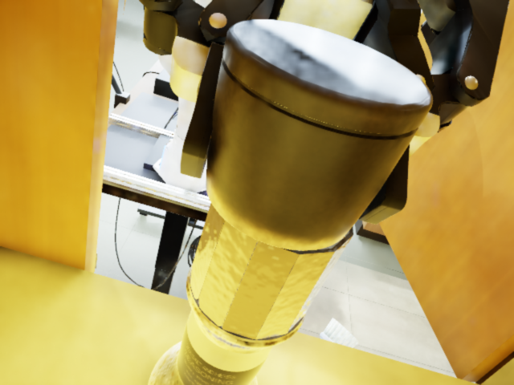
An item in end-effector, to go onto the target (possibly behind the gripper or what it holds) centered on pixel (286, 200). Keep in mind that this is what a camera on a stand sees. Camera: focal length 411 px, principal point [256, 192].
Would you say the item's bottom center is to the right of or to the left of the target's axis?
Left

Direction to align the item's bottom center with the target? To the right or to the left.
Right

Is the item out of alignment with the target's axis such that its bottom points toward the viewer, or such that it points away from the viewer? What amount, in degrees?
Toward, 0.1°

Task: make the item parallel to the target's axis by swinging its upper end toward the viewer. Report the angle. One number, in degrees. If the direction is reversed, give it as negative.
0.1
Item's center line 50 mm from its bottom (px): [333, 57]
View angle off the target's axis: 55.0°
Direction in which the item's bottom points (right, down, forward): [-0.27, 0.77, 0.58]
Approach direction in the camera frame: [-0.29, 0.76, 0.58]
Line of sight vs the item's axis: 55.0°

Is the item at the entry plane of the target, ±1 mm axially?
Yes
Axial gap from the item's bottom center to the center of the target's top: 0.6 mm
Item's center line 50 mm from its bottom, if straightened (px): [337, 59]
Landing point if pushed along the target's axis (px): [278, 199]
